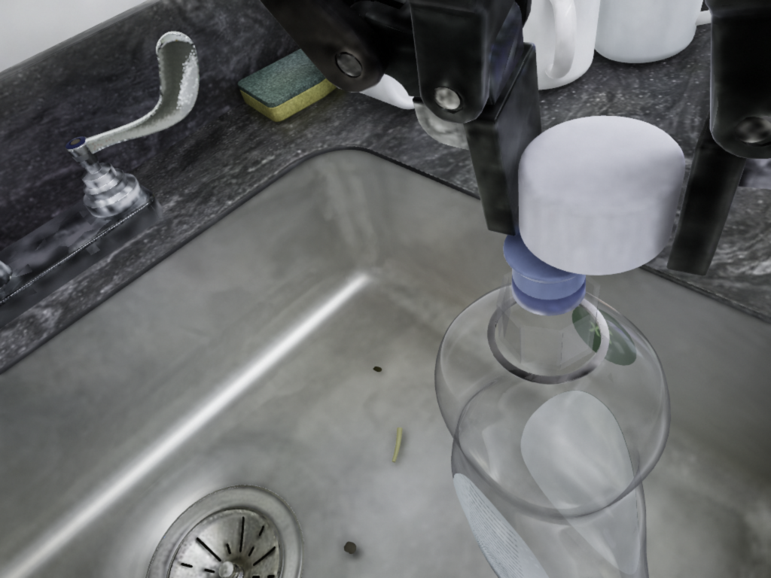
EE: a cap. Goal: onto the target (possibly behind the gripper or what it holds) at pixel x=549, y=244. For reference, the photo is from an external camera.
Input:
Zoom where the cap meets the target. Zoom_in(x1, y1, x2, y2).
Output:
zoom_in(450, 110, 740, 400)
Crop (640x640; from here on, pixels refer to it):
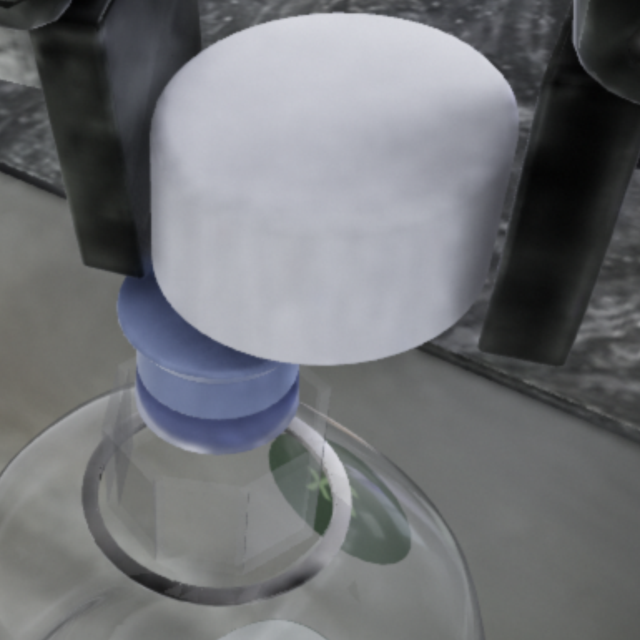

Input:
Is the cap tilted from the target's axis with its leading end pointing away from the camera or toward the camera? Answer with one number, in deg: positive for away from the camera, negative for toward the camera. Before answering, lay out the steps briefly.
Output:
If it were straight, the cap would be seen about 48° from end-on
It's seen about 47° from end-on
Its rear end leans 48 - 47 = 1° toward the camera, so its leading end points away from the camera
So: 1

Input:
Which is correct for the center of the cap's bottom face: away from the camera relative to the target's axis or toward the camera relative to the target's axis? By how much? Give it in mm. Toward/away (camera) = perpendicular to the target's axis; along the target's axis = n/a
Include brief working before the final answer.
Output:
Leading end at (313, 248), target at (218, 298)
Gap along the axis ≈ 3.3 mm
Pushed straight on, it lands at (311, 272)
Its miss has a component of 28.8 px away from the camera
Scale that way ≈ 6.71 px/mm
Offset = 28.8 / 6.71 = 4.3 mm
So: Away, 4.3 mm

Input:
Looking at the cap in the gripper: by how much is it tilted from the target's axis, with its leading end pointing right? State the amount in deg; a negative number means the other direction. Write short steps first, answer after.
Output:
Leading end at (313, 248)
10 mm back along its center line: (321, 172)
If it were straight, that would be at (322, 170)
The difference has a component of 0.6 px left
At about 11.21 px/mm, that's 0.6 / 11.21 = 0.1 mm
Its rear end leans asin(0.1 / 10) = 1° that way, so its leading end points right
So: 1
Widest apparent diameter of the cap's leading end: 337 px
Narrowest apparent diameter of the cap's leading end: 218 px
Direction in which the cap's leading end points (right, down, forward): [0.21, 0.64, 0.74]
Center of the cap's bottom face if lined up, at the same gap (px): (219, 275)
